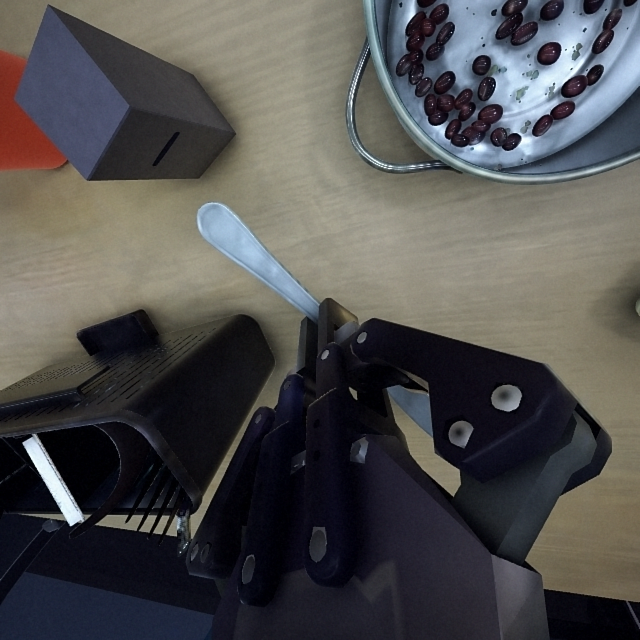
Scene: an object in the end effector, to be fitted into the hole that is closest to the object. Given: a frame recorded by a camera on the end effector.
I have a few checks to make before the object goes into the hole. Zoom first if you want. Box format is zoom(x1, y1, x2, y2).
zoom(80, 60, 390, 370)
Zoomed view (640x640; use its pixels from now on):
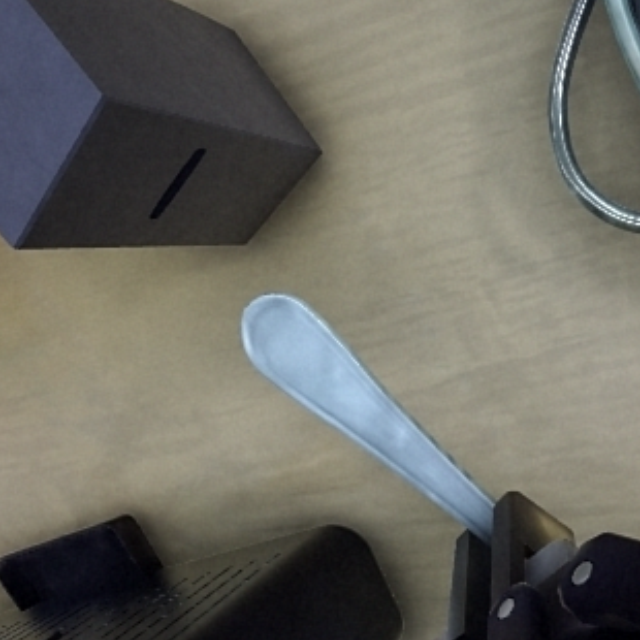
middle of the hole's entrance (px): (176, 185)
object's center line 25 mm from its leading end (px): (336, 387)
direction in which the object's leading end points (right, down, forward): [-0.73, -0.65, -0.20]
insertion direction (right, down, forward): [-0.60, -0.77, -0.22]
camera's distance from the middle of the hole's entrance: 16.8 cm
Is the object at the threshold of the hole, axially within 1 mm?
no
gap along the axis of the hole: 30.1 mm
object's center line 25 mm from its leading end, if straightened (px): (323, 400)
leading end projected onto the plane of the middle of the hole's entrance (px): (148, 185)
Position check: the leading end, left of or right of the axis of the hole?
left
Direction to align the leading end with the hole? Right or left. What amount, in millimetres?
4.8 mm right
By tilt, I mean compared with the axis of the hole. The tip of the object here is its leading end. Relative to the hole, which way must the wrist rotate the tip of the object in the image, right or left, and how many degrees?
Right, 10 degrees
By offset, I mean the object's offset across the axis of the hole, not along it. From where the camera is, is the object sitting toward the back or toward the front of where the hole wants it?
front
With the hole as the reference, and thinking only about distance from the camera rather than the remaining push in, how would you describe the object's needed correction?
Further from the camera
